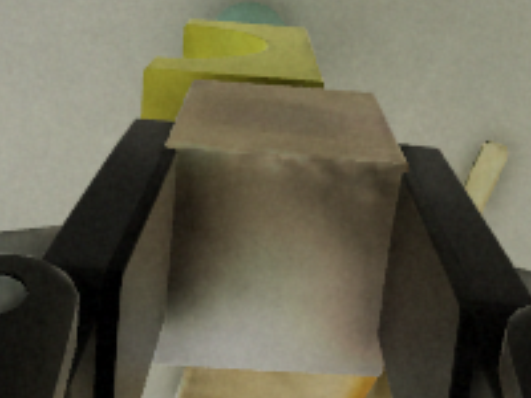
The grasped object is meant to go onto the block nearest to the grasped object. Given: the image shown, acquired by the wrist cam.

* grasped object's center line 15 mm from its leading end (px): [277, 214]
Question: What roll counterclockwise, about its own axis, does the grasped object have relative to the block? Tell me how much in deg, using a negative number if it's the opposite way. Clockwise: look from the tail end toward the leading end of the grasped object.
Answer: -0.1
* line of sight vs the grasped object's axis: 23.3°
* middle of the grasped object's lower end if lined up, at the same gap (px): [226, 170]
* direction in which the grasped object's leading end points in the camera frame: [-0.03, -0.20, 0.98]
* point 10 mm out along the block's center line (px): [223, 184]
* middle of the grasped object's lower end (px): [276, 170]
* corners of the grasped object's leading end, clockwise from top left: [192, 77], [375, 91], [356, 257], [182, 246]
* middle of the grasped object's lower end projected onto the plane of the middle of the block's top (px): [276, 161]
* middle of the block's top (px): [228, 161]
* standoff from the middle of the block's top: 4 mm
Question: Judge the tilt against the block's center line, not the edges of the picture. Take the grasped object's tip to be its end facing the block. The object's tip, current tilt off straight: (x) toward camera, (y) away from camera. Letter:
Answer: x
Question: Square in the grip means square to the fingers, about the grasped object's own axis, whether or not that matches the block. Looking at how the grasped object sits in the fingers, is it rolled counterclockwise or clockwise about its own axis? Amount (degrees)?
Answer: 1.1° counterclockwise
